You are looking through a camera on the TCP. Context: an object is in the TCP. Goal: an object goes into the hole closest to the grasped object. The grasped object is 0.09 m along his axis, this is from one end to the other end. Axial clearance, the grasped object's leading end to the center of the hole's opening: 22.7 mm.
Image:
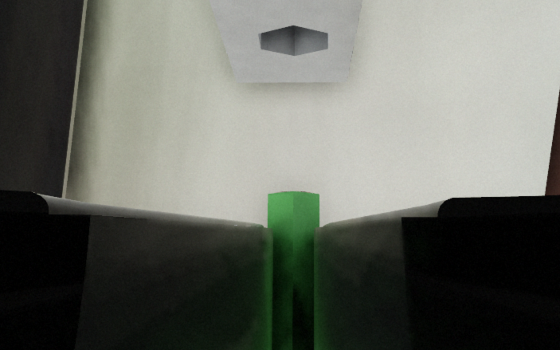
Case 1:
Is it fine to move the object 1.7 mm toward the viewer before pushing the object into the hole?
Not yet. That move goes the wrong way. Move the object 1.7 mm away from the viewer. Then slide it straight in.
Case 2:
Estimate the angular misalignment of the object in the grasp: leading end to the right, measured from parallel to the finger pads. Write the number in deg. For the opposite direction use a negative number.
0
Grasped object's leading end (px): (293, 194)
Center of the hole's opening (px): (294, 41)
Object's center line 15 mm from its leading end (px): (293, 310)
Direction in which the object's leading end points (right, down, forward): [0.01, -0.97, 0.22]
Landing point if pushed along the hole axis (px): (294, 36)
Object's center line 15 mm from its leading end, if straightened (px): (293, 310)
